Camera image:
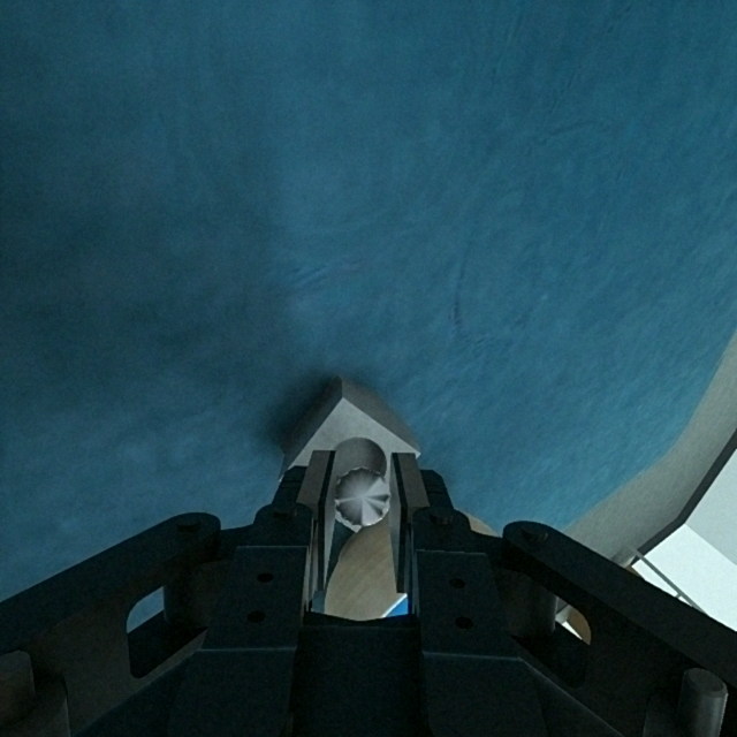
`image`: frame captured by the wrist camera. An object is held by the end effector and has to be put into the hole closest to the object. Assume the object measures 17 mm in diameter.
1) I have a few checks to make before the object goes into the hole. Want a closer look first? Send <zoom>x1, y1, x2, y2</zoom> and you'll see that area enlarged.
<zoom>250, 380, 470, 600</zoom>
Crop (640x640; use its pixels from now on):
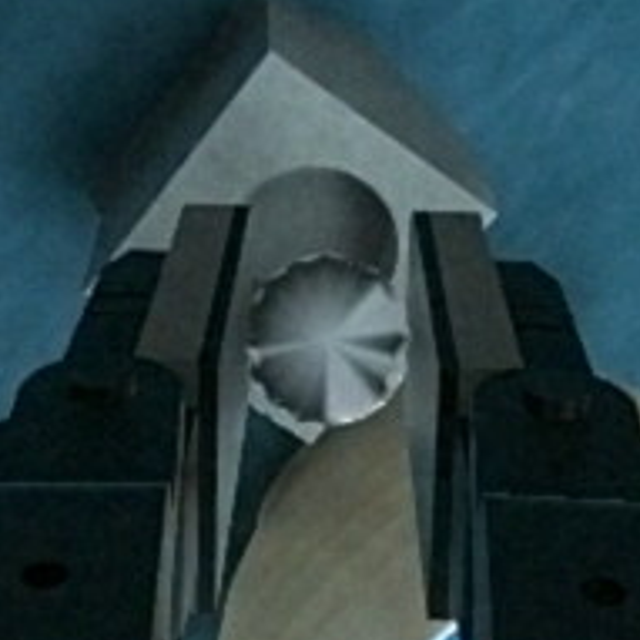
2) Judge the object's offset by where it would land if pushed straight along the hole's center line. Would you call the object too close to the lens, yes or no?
Yes
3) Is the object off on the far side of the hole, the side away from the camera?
No
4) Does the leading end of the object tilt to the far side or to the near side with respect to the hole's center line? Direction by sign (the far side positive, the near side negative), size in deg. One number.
24.7
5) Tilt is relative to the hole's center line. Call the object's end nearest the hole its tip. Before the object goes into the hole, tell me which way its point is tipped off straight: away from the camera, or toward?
Away
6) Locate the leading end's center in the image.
[328, 337]
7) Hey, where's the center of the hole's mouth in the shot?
[312, 248]
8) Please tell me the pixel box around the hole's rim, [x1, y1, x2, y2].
[226, 166, 398, 329]
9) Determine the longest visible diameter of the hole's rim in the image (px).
174 px
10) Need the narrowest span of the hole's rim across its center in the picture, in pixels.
162 px
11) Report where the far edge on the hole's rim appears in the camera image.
[320, 329]
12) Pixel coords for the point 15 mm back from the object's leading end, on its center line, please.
[327, 339]
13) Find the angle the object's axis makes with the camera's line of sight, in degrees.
0.7 deg
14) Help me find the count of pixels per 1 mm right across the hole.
7.9
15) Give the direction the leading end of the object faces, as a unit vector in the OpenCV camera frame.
[0.00, 0.22, 0.97]
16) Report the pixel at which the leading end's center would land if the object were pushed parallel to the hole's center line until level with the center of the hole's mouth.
[316, 214]
